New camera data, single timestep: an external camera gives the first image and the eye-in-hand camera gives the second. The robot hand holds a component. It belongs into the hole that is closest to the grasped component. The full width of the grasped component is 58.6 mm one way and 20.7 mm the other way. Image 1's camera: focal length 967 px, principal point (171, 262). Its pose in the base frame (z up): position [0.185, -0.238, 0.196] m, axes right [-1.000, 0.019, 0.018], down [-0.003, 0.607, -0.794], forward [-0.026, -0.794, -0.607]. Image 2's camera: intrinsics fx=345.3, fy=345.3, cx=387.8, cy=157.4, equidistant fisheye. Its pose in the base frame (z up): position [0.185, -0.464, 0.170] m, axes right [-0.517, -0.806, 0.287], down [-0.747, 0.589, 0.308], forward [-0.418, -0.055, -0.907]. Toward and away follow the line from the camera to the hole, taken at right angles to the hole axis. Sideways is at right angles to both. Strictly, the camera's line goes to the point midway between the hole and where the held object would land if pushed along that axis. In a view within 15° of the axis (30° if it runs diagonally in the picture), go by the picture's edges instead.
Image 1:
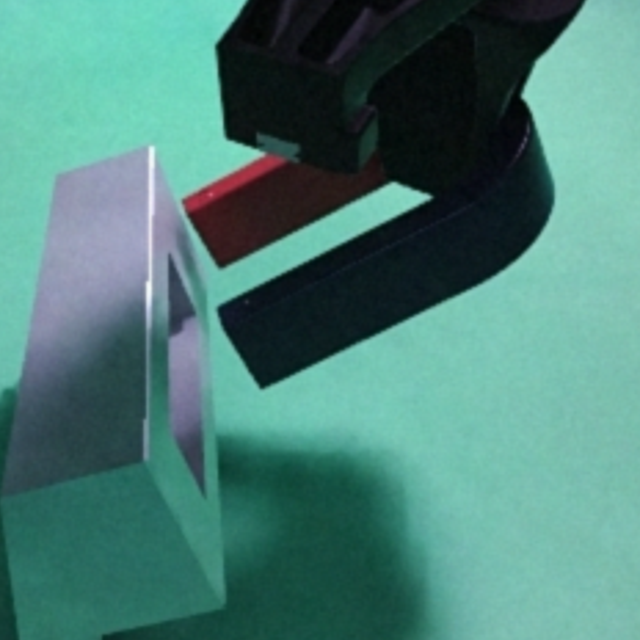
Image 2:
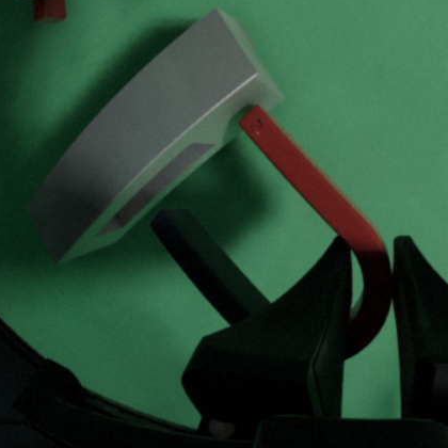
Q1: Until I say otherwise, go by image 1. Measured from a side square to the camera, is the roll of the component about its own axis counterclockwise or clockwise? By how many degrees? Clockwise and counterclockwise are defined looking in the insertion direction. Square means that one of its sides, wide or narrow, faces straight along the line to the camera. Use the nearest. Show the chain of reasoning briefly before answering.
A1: Across its leading end, its midline runs from (197, 257) to (234, 317)
Square to the camera, that would run from (196, 249) to (235, 326)
So it's rolled about 35° counterclockwise
=> counterclockwise, 35°
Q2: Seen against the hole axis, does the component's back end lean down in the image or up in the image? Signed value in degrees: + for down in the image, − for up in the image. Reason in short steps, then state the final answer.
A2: Leading end at (216, 288)
50 mm back along its center line: (408, 190)
If it were straight, that would be at (424, 228)
The difference has a component of 40.5 px up in the image
At about 4.36 px/mm, that's 40.5 / 4.36 = 9.3 mm
Its back end leans asin(9.3 / 50) = 11° that way, so its leading end points down in the image
=> -11
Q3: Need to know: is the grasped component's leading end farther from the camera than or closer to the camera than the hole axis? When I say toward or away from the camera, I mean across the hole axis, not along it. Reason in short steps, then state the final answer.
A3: Image 1: leading end at (216, 288), hole at (185, 364)
Image 2: leading end at (209, 168), hole at (150, 191)
Let g be the gap along the axis, d the offset away from image 1's camera, and s the offset downward in image 1
s ≈ -14.8 mm
In image 1 it looks 11.8 mm out along the axis: 0.98 g + 0.21 d + 0.01 s = 11.8
In image 2 it looks 22.5 mm across the axis (right is positive): 0.99 d - 0.13 s = 22.5
Solving: g = 7.7 mm, d = 20.8 mm
=> farther
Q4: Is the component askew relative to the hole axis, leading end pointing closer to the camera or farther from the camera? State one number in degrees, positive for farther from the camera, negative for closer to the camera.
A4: -2
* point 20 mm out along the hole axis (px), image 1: (273, 340)
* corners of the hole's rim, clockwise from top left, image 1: (168, 248), (197, 315), (206, 502), (169, 430)
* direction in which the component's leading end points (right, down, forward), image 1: [-0.88, 0.45, 0.15]
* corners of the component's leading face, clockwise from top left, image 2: (255, 102), (273, 116), (176, 220), (146, 224)
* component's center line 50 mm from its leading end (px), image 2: (302, 275)
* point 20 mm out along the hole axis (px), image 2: (179, 235)
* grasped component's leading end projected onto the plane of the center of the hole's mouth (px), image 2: (197, 150)
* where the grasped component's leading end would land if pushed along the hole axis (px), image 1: (185, 296)
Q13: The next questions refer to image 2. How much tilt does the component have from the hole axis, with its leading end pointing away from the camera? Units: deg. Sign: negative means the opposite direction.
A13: 10
